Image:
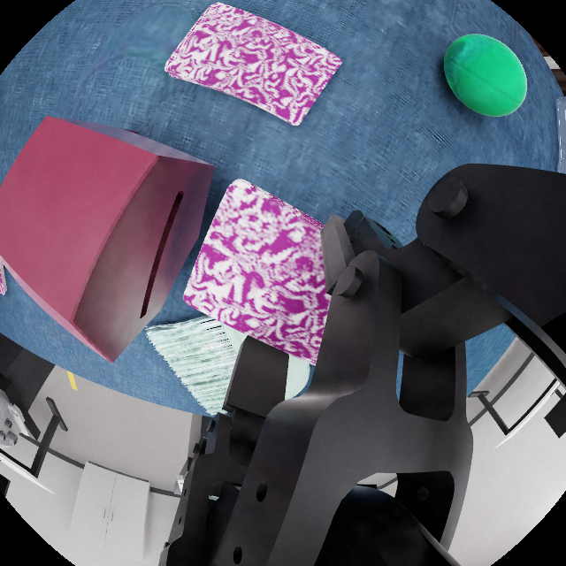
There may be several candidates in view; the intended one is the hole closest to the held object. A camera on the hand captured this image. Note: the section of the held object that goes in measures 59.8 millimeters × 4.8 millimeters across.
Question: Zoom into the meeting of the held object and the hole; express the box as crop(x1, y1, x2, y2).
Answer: crop(100, 120, 400, 420)
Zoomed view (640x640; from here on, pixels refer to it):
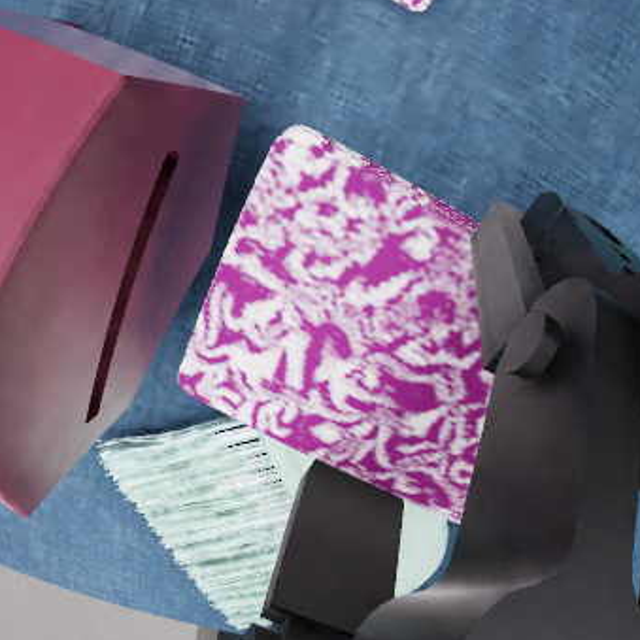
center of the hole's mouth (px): (121, 302)
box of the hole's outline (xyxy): [85, 151, 178, 423]
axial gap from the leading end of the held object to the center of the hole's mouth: 15 mm
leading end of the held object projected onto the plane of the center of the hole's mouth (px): (144, 232)
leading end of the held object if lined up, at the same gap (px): (189, 340)
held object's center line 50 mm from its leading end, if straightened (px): (466, 400)
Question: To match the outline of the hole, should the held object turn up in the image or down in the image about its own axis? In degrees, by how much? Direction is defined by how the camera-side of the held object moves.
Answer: up, 11.6°
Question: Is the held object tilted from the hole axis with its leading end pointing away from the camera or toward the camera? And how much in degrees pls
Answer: toward, 2.9°
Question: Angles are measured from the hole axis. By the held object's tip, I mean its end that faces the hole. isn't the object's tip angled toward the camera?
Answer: yes
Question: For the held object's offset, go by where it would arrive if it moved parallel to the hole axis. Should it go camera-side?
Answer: No.
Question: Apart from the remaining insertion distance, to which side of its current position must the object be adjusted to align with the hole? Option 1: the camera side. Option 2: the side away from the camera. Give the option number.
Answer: 2
